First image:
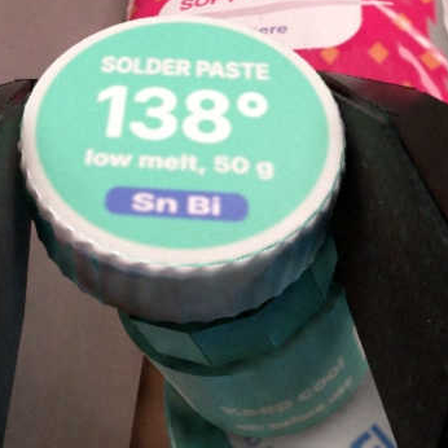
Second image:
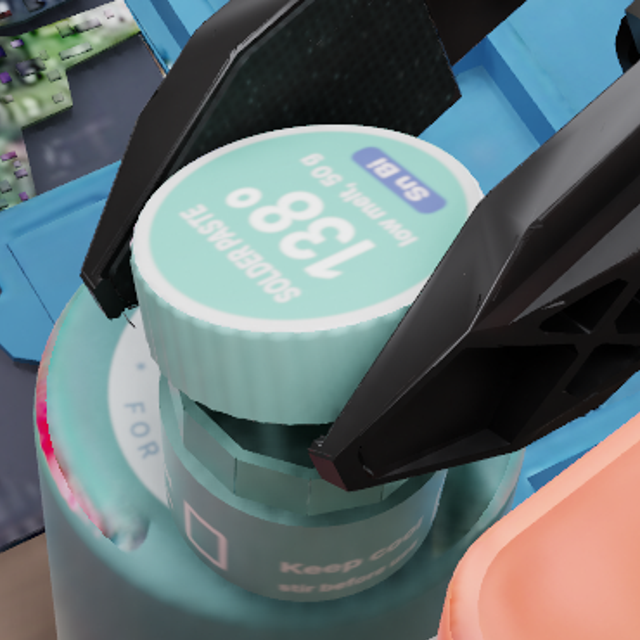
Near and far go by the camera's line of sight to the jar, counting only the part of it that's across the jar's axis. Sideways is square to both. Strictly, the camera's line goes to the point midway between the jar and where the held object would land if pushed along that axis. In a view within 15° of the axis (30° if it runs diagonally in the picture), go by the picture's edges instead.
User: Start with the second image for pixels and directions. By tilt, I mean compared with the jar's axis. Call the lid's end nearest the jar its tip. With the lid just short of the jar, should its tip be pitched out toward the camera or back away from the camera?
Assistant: Back away from the camera
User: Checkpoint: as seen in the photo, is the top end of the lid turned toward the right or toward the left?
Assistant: left
